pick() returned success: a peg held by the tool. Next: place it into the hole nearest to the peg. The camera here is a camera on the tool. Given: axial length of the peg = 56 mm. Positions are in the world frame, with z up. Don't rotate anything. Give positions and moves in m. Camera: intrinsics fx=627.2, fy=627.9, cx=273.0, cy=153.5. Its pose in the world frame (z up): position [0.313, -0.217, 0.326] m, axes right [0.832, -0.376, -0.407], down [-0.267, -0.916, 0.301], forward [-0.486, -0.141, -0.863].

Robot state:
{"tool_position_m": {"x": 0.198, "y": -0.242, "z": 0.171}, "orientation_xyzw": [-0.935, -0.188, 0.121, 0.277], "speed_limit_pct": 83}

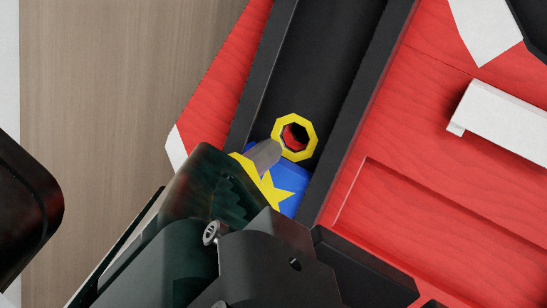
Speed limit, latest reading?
83%
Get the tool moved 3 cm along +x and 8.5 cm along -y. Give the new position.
{"x": 0.228, "y": -0.327, "z": 0.171}
